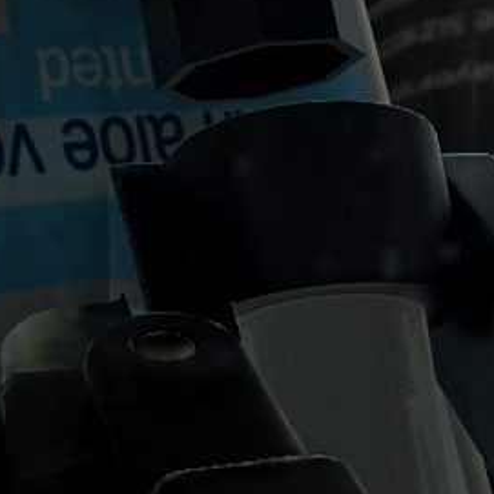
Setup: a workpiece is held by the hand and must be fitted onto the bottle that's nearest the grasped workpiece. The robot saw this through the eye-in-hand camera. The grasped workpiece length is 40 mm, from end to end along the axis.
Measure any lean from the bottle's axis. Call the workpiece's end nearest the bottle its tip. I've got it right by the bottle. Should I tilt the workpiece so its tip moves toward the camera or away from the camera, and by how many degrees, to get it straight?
Tip toward the camera, 7°

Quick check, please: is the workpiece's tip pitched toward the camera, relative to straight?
No

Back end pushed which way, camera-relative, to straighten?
Away from the camera.

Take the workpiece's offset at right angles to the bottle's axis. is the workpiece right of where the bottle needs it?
yes

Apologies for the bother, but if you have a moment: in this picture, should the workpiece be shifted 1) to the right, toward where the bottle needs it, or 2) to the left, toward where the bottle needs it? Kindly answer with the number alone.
2

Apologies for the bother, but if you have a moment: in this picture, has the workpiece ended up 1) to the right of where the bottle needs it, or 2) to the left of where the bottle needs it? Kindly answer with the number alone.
1

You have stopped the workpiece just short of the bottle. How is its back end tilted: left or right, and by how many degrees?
Left, 3°
